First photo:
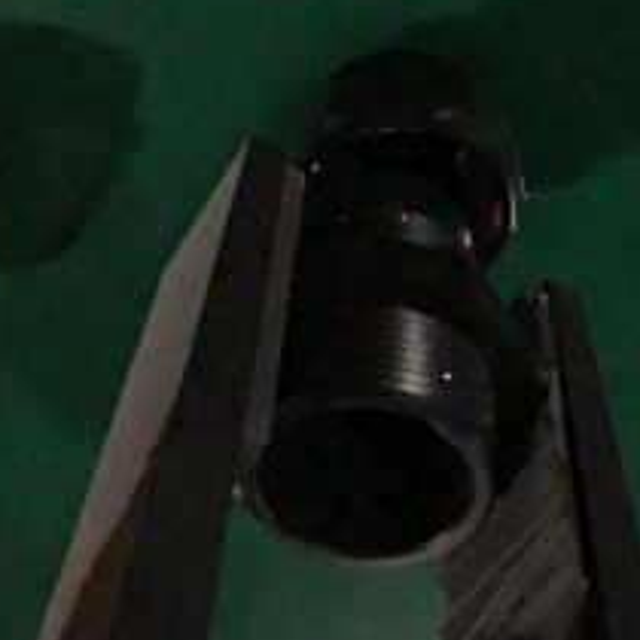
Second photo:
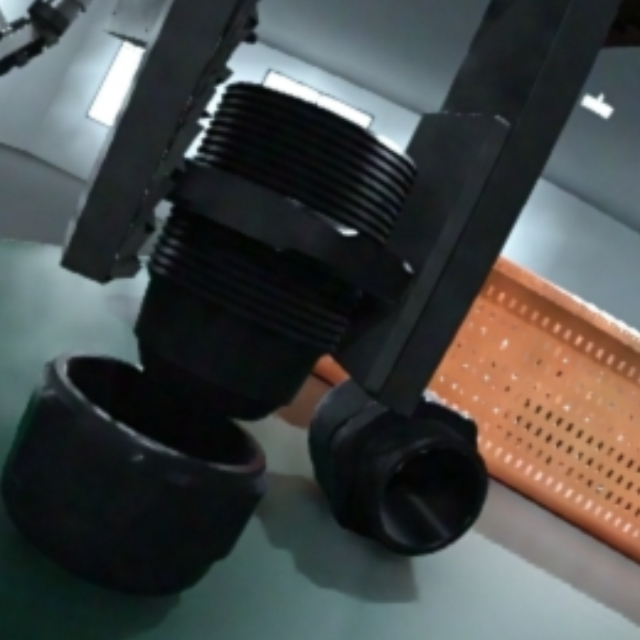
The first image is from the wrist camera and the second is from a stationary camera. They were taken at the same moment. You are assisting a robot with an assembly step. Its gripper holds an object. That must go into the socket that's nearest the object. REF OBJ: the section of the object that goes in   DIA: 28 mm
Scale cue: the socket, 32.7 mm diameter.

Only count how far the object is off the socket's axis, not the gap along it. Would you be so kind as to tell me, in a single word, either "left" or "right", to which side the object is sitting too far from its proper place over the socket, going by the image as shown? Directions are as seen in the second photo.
right

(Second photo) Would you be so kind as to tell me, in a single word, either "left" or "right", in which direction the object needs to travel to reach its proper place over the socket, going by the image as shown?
left

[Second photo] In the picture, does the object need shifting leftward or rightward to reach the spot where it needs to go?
It needs shifting leftward.

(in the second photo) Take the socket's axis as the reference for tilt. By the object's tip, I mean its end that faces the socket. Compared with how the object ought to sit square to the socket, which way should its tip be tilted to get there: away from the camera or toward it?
Away from the camera

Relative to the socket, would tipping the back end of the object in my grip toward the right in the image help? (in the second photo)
Yes

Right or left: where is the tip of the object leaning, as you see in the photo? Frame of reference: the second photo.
right
